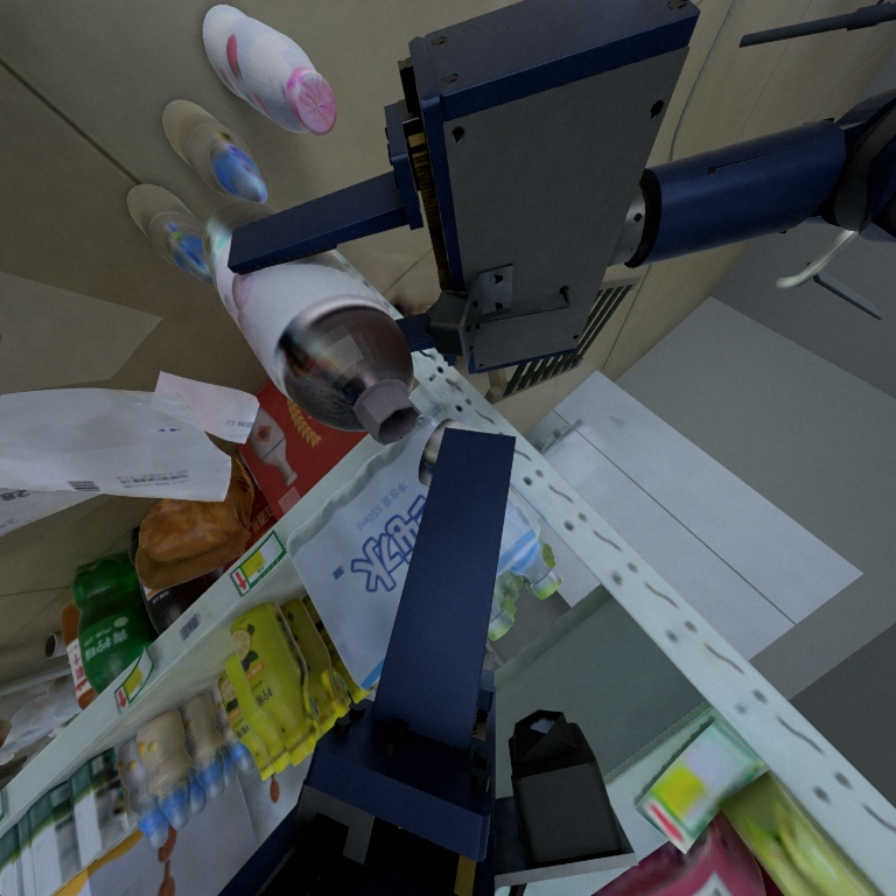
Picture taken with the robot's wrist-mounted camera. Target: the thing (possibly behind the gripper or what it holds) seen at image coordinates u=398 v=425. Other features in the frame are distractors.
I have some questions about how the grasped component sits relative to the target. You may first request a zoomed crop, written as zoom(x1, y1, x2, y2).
zoom(330, 370, 470, 510)
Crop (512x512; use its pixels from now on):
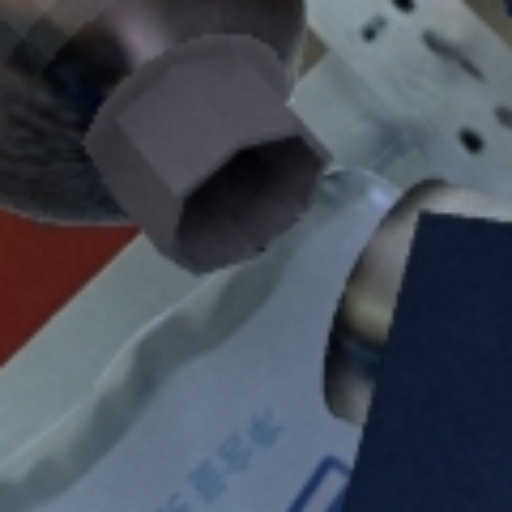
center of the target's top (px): [250, 203]
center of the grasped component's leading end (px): [394, 300]
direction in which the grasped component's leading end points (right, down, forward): [-0.87, -0.37, 0.33]
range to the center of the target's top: 14.5 cm
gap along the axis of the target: 24 mm
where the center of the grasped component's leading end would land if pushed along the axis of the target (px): [283, 170]

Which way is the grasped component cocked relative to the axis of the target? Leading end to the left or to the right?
left

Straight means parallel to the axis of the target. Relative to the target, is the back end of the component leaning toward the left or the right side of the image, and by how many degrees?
Toward the right side, 24 degrees

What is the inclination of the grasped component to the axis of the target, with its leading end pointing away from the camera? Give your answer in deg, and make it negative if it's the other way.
1
